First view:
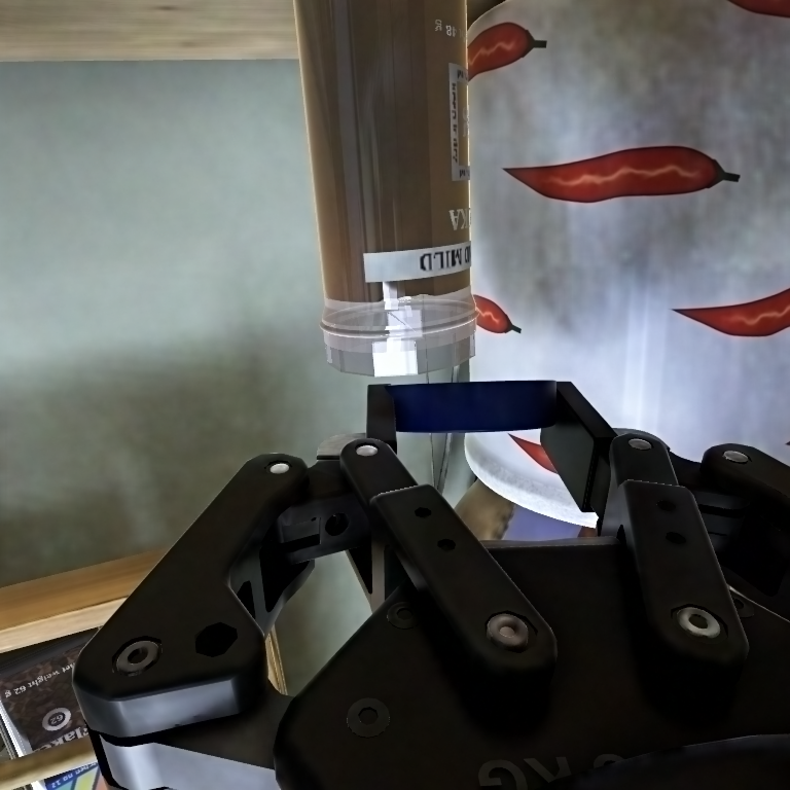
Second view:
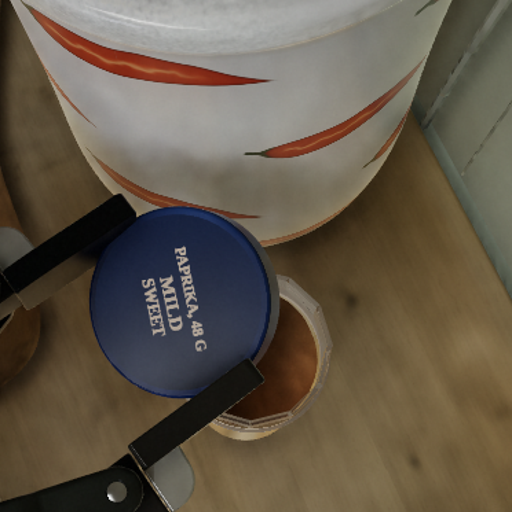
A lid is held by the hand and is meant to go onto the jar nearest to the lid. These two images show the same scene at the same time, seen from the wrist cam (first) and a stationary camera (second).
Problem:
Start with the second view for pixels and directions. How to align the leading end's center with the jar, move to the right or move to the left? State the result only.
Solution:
Right
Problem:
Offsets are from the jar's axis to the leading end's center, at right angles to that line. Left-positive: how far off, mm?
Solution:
16.4 mm
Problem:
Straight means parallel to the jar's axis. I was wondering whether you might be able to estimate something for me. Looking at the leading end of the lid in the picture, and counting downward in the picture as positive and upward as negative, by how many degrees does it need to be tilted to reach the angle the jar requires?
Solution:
+14°
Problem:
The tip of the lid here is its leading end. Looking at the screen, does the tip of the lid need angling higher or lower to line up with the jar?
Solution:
Lower
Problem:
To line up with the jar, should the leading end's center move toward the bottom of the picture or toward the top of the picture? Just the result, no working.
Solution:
Down
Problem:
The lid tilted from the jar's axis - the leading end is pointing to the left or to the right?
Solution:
Right
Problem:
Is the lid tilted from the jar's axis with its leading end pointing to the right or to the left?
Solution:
Right
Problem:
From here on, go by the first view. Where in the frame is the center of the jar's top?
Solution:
x=401, y=354
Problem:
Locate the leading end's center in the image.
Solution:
x=467, y=383
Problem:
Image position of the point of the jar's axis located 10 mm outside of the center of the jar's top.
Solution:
x=404, y=385
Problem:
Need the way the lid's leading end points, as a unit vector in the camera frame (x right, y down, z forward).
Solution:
[-0.03, -1.00, 0.00]
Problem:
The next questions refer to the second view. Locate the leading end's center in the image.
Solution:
x=188, y=301
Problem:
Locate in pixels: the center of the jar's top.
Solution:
x=250, y=344
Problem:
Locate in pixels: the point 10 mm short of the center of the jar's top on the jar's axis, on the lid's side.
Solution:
x=250, y=338
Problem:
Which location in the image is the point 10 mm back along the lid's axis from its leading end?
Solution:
x=177, y=302
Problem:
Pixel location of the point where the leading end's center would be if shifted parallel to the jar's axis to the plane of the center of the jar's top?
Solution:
x=190, y=308
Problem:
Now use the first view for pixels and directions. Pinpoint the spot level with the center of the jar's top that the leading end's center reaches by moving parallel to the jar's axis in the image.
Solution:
x=466, y=354
